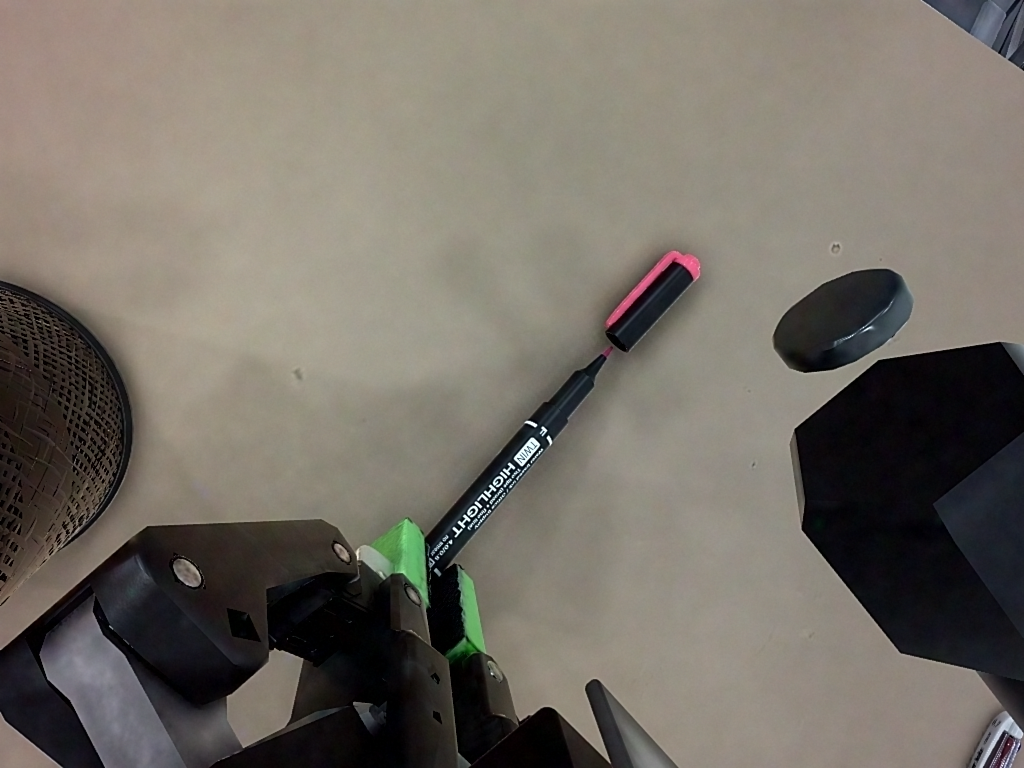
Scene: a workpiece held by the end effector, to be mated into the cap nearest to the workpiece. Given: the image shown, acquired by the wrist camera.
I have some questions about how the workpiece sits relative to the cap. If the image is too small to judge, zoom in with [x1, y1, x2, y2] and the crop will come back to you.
[530, 280, 650, 400]
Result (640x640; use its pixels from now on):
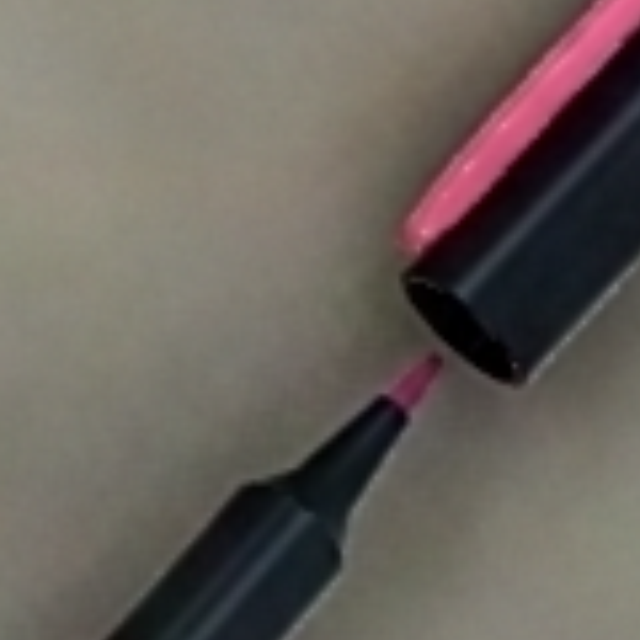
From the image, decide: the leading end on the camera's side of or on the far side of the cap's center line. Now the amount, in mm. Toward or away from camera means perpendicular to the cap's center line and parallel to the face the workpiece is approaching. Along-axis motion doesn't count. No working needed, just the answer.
camera's side, 1.9 mm
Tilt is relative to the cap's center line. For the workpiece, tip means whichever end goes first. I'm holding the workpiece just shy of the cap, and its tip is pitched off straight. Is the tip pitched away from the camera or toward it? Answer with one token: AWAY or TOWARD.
AWAY
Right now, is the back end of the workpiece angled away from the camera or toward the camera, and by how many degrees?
Toward the camera, 14 degrees
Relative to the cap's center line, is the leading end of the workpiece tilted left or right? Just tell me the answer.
left
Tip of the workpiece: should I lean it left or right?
Right.
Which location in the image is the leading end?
[439, 355]
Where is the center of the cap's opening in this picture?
[461, 331]
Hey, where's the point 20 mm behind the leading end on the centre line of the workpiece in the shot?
[247, 579]
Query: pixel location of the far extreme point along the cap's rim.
[449, 343]
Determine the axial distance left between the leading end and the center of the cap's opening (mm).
2.6 mm
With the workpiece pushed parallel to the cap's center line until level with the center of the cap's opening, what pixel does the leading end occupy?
[467, 326]
